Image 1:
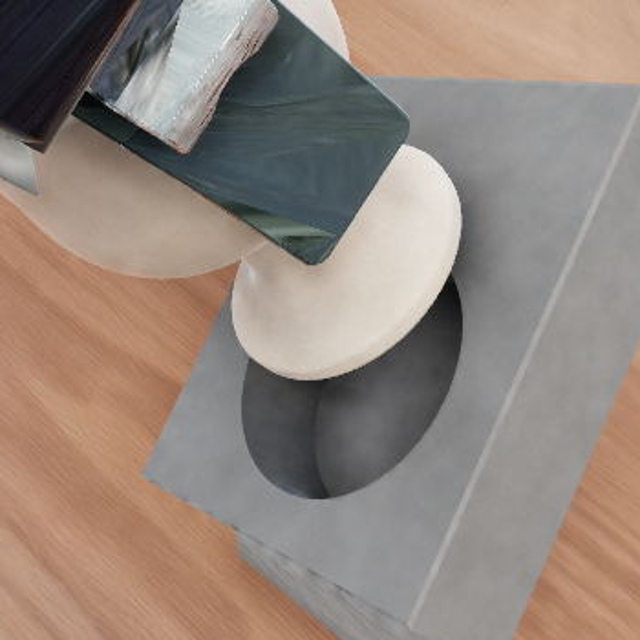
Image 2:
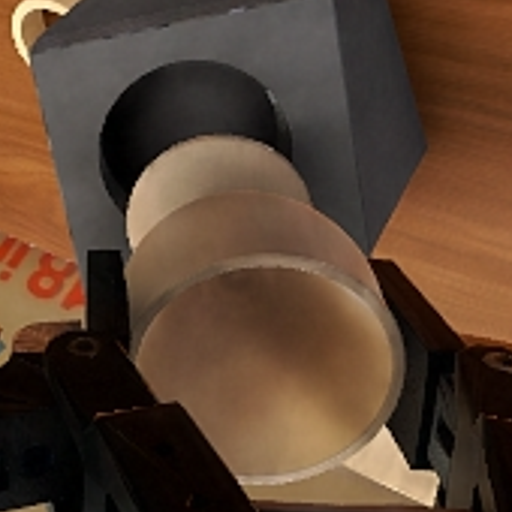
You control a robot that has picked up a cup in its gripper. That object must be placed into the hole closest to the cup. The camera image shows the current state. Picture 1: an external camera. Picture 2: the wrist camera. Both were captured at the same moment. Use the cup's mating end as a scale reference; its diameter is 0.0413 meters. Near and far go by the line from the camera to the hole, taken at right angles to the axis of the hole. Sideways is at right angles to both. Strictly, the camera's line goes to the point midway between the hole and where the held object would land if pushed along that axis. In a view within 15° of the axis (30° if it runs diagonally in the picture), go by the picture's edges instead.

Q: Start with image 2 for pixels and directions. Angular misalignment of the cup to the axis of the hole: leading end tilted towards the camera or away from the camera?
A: towards
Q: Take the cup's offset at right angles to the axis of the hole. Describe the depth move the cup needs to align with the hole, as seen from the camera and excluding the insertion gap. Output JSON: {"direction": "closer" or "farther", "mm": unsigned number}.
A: {"direction": "closer", "mm": 14}
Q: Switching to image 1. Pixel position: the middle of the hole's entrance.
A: [343, 361]
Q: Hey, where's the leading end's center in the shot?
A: [350, 266]
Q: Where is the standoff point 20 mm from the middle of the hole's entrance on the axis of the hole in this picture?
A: [256, 310]
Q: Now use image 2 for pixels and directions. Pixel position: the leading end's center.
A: [217, 215]
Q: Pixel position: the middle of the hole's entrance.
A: [194, 154]
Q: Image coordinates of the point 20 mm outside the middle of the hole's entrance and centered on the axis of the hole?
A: [203, 181]
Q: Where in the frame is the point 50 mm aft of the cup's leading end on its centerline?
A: [254, 349]
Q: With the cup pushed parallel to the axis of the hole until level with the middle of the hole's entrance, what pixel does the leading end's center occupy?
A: [214, 207]
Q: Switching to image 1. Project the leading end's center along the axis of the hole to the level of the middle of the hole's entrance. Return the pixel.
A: [370, 281]
